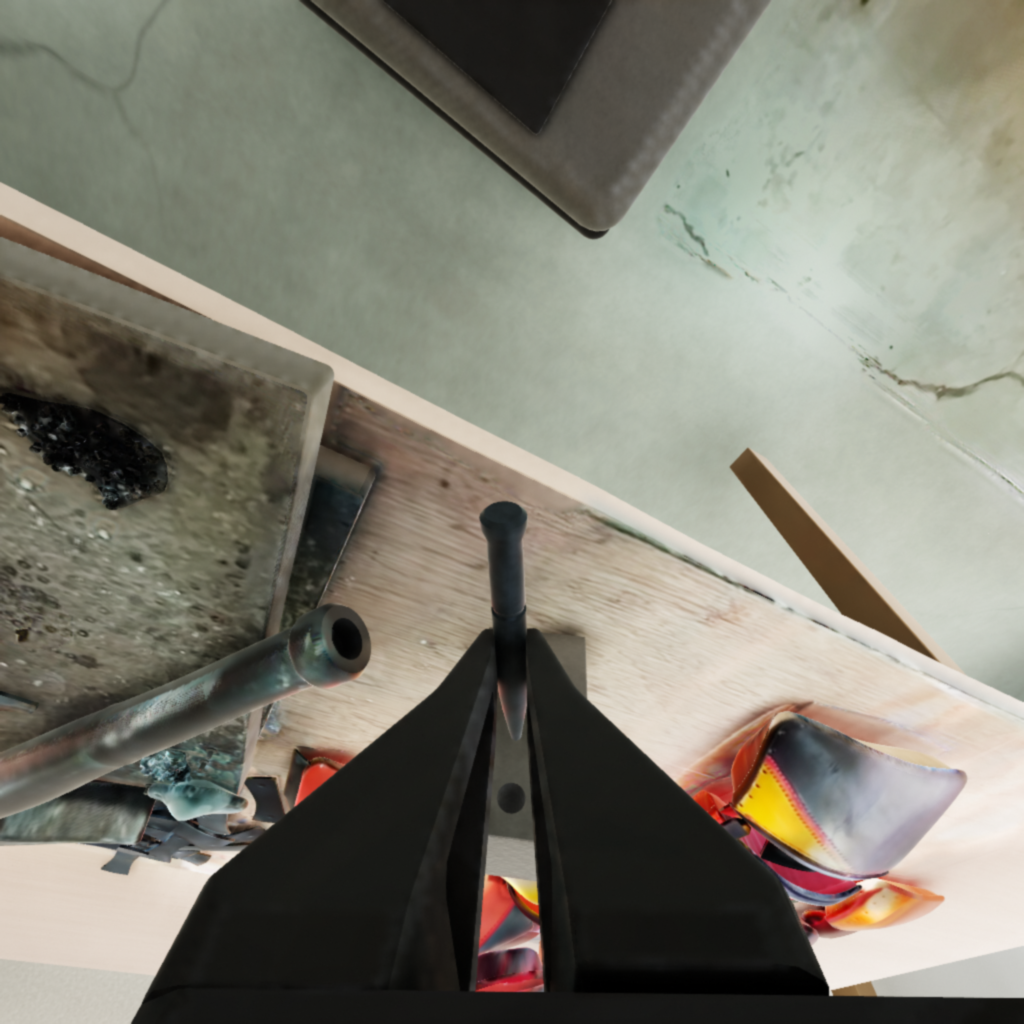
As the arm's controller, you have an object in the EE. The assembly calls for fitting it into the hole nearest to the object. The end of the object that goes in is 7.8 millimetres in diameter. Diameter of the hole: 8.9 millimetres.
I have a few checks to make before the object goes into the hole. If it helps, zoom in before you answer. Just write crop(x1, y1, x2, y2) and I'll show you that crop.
crop(420, 650, 600, 830)
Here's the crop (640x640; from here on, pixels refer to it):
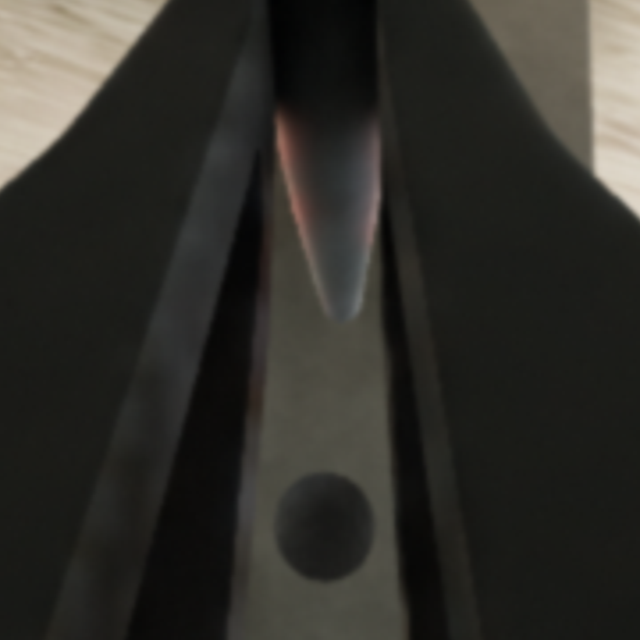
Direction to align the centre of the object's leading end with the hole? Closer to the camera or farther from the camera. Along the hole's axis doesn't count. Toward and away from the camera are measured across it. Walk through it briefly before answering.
Leading end at [341, 303], hole at [324, 525]
Gap along the axis ≈ 29.4 mm
Pushed straight in, it lands at [328, 478]
Its miss has a component of 47.1 px farther from the camera
Scale that way ≈ 11.9 px/mm
Offset = 47.1 / 11.9 = 4.0 mm
=> closer
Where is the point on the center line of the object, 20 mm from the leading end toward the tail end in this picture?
[333, 156]
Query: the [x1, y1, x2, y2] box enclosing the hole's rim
[273, 472, 375, 582]
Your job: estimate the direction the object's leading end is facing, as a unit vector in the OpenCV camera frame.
[0.03, 0.82, 0.58]
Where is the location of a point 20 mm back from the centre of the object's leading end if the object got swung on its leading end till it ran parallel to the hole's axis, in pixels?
[352, 156]
